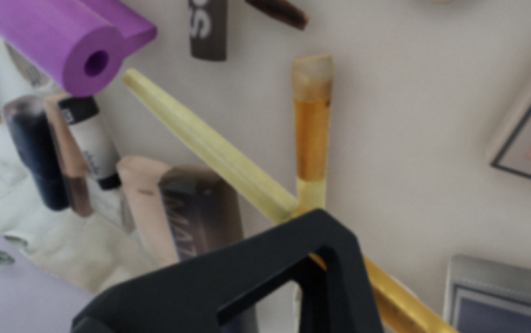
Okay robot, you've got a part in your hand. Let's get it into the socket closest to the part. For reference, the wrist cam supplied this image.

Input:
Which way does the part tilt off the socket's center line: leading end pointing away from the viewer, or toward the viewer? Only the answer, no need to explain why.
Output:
Away
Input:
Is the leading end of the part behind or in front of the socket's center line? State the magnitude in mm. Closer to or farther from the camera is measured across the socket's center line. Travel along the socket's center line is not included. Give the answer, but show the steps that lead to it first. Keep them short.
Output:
Leading end at (127, 74), socket at (96, 64)
Gap along the axis ≈ 11.2 mm
Pushed straight in, it lands at (107, 59)
Its miss has a component of 6.3 px away from the viewer
Scale that way ≈ 1.54 px/mm
Offset = 6.3 / 1.54 = 4.1 mm
=> 4.1 mm behind
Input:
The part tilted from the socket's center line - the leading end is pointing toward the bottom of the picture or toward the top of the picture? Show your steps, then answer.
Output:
Leading end at (127, 74)
50 mm back along its center line: (221, 153)
If it were straight, that would be at (225, 149)
The difference has a component of 6.0 px toward the bottom of the picture
At about 2.78 px/mm, that's 6.0 / 2.78 = 2.2 mm
Its rear end leans asin(2.2 / 50) = 3° that way, so its leading end points toward the top of the picture
=> Up
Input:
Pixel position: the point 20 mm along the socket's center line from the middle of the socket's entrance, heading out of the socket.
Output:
(133, 92)
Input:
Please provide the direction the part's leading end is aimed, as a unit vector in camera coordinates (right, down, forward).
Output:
[-0.73, -0.62, 0.28]
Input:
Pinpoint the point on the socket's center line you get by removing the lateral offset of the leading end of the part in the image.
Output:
(116, 79)
